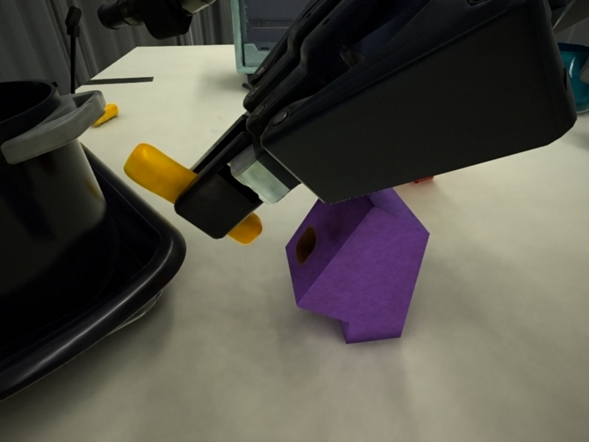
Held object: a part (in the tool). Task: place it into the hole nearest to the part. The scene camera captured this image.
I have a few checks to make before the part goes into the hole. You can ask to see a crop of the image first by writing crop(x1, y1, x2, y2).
crop(140, 100, 390, 350)
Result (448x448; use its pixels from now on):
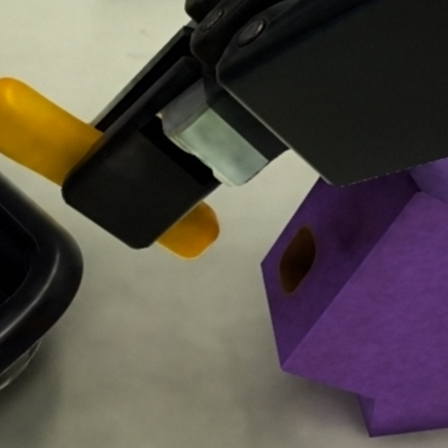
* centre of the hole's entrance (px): x=296, y=259
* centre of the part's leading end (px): x=209, y=239
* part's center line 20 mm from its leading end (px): x=135, y=193
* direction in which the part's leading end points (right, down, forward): [0.73, 0.50, 0.47]
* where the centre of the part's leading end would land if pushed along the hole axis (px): x=285, y=268
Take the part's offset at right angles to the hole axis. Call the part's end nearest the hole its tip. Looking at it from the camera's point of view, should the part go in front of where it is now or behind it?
front
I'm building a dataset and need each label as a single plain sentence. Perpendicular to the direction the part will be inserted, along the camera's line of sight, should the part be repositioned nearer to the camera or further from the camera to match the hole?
It should be repositioned nearer to the camera.
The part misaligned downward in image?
Yes
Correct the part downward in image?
No
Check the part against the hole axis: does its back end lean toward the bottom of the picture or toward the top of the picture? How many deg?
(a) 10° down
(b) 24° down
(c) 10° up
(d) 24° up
c
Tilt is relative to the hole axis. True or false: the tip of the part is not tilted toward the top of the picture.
True
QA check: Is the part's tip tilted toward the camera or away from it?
The tip is tilted 7° away from the camera.
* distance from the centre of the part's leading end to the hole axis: 5.0 mm
